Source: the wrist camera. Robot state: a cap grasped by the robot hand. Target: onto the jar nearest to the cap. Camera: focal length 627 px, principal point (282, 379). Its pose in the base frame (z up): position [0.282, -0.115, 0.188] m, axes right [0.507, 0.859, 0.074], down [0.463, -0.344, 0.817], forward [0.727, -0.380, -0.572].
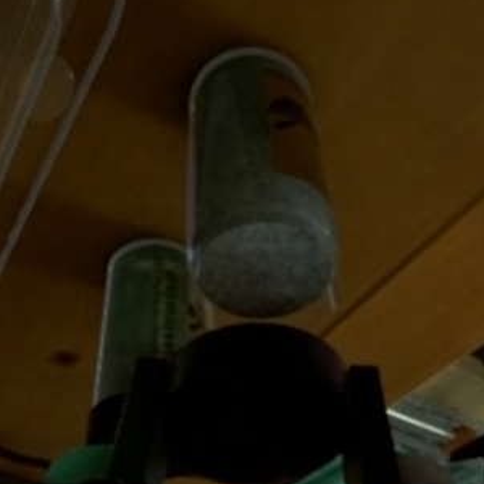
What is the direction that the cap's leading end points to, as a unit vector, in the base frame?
[0.09, -0.04, -1.00]
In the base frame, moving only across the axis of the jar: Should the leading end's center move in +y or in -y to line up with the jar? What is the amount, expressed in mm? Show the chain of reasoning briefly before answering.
Move right ≈ 4.3 mm, along [0.50, 0.87, 0.00]
Move away from the camera ≈ 0.1 mm, along [0.87, -0.50, 0.00]
y: 4.3 × 0.87 + 0.1 × -0.5 = 3.7 mm
Answer: +y, 3.7 mm
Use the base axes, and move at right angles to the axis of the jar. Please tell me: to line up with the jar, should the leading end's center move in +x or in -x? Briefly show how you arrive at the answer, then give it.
Move right ≈ 4.3 mm, along [0.50, 0.87, 0.00]
Move away from the camera ≈ 0.1 mm, along [0.87, -0.50, 0.00]
x: 4.3 × 0.5 + 0.1 × 0.87 = 2.2 mm
Answer: +x
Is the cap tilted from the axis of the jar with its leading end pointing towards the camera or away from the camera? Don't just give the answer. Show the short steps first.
If it were straight, the cap would be seen about 56° from end-on
It's seen about 50° from end-on
Its rear end leans 56 - 50 = 6° towards the camera, so its leading end points away from the camera
Answer: Away
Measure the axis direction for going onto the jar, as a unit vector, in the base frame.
[0.00, 0.00, -1.00]
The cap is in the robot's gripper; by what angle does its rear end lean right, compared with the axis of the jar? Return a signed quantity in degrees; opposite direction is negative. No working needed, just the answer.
-1
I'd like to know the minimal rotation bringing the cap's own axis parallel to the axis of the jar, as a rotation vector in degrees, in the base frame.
[2, 5, 0]
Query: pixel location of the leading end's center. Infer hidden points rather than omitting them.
(255, 389)
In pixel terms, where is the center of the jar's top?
(264, 275)
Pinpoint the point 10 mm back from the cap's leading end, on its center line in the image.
(256, 423)
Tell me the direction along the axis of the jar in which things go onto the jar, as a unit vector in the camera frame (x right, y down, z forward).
[-0.07, -0.82, 0.57]
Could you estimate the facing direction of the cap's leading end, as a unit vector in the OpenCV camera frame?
[-0.06, -0.76, 0.65]
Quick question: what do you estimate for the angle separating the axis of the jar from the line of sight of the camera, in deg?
46°
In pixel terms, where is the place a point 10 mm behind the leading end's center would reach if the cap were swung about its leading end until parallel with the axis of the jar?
(257, 425)
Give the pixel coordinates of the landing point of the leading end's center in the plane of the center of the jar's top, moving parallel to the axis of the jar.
(248, 275)
